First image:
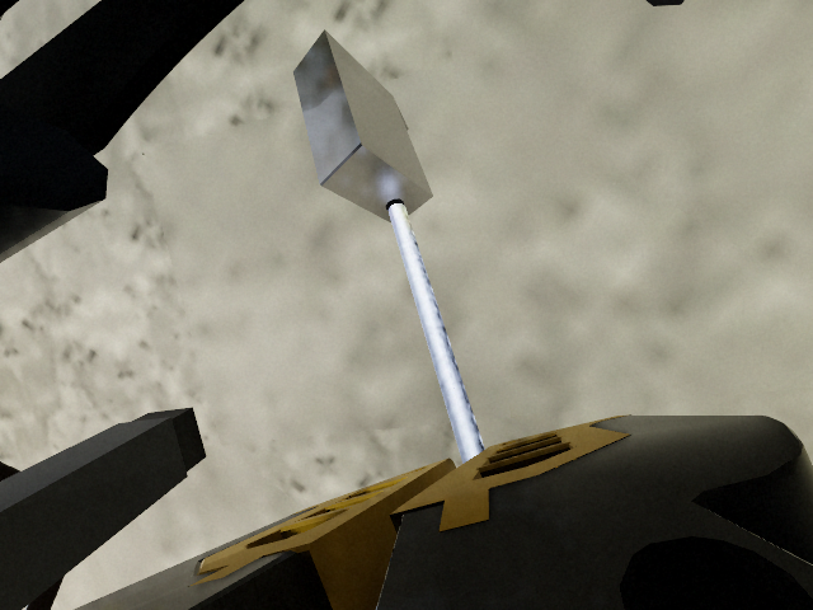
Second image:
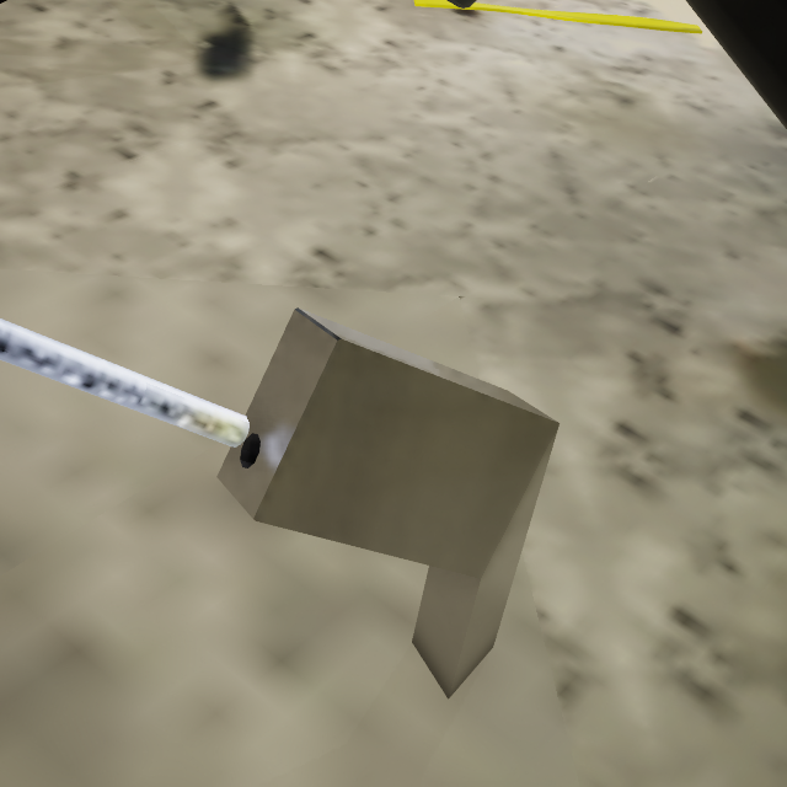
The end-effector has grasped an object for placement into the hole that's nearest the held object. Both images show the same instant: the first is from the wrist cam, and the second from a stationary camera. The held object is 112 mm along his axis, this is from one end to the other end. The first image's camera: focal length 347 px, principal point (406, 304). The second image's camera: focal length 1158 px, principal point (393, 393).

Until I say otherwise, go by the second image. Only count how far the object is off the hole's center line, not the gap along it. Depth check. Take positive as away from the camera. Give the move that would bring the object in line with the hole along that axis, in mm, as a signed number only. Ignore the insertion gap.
+3
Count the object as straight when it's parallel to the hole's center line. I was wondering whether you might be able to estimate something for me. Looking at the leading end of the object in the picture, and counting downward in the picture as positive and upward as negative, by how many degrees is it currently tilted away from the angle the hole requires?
+3.5°
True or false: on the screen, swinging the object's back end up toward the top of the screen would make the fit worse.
True
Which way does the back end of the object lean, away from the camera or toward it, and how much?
Toward the camera, 1.8 degrees.
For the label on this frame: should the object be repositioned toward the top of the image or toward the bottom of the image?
Bottom
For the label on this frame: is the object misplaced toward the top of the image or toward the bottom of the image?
Top
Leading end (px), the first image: (396, 208)
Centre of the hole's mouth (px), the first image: (394, 205)
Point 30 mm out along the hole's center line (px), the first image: (418, 275)
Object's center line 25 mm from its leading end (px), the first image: (414, 266)
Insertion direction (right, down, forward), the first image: [-0.27, -0.88, 0.40]
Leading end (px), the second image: (240, 432)
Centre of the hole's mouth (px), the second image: (250, 450)
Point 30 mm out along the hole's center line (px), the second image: (107, 408)
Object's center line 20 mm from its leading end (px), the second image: (149, 397)
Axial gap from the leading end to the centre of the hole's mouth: 5 mm
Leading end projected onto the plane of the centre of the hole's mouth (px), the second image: (262, 438)
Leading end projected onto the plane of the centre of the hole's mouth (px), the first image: (392, 198)
